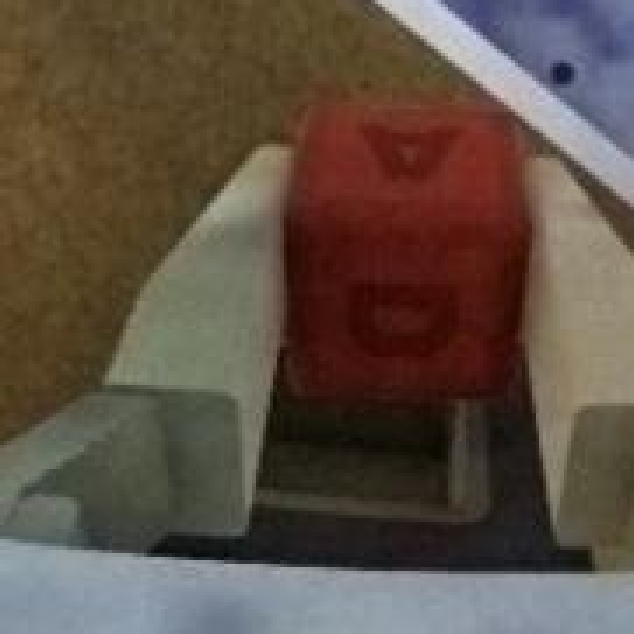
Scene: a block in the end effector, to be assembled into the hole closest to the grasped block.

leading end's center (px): (402, 336)
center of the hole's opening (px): (338, 417)
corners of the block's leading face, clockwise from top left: (309, 272), (497, 279), (509, 408), (291, 401)
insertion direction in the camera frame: [-0.11, 0.93, 0.35]
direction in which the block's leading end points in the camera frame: [-0.06, 0.86, 0.50]
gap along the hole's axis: 0.0088 m
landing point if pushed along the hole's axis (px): (397, 381)

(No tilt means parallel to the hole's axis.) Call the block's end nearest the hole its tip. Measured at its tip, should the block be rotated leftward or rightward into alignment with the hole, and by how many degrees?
Leftward, 3°

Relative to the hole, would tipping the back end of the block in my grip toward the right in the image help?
Yes

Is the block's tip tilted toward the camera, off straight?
No.

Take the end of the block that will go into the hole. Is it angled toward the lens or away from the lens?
Away from the lens

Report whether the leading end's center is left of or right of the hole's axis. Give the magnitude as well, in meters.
0.0090 m right

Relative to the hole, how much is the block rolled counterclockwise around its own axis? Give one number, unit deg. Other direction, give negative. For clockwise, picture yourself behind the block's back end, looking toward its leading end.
2

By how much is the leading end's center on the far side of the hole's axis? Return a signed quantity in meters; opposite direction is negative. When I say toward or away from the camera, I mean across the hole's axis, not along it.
0.0120

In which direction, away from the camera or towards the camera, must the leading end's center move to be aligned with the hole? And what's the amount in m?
0.0120 m towards
